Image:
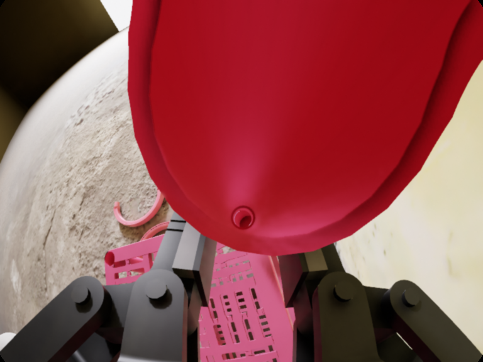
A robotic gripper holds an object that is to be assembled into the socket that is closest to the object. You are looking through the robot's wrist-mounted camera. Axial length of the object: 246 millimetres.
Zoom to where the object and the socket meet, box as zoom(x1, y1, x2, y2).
zoom(190, 170, 290, 270)
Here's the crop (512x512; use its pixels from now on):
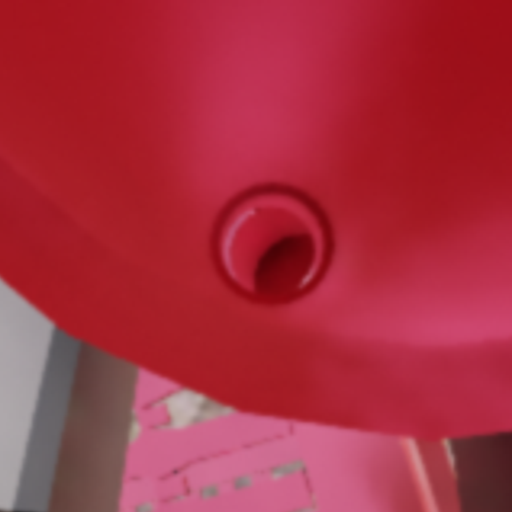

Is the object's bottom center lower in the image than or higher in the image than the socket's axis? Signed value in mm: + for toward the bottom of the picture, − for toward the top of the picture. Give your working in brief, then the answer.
Bottom at [269, 251], socket at [278, 251]
Gap along the axis ≈ 13.2 mm
Pushed straight in, it lands at [283, 268]
Its miss has a component of 17.9 px toward the bottom of the picture
Scale that way ≈ 4.53 px/mm
Offset = 17.9 / 4.53 = 4.0 mm
Answer: +4.0

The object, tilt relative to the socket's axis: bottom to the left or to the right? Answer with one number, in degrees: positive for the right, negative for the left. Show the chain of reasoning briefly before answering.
Bottom at [269, 251]
50 mm back along its center line: [275, 235]
If it were straight, that would be at [197, 158]
The difference has a component of 73.8 px to the right
At about 6.39 px/mm, that's 73.8 / 6.39 = 11.5 mm
Its top leans asin(11.5 / 50) = 13° that way, so its bottom points to the left
Answer: -13

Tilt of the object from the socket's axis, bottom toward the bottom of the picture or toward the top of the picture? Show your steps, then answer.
Bottom at [269, 251]
50 mm back along its center line: [275, 235]
If it were straight, that would be at [197, 158]
The difference has a component of 75.6 px toward the bottom of the picture
At about 6.13 px/mm, that's 75.6 / 6.13 = 12.3 mm
Its top leans asin(12.3 / 50) = 14° that way, so its bottom points toward the top of the picture
Answer: Up

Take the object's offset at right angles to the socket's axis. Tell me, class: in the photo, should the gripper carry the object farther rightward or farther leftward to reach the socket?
It should carry it farther leftward.

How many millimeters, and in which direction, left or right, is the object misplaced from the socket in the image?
1.1 mm, right
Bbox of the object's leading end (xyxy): [224, 206, 315, 296]
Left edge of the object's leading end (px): [224, 253]
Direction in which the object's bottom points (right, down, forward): [-0.01, 0.23, 0.97]
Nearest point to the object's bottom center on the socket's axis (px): [264, 232]
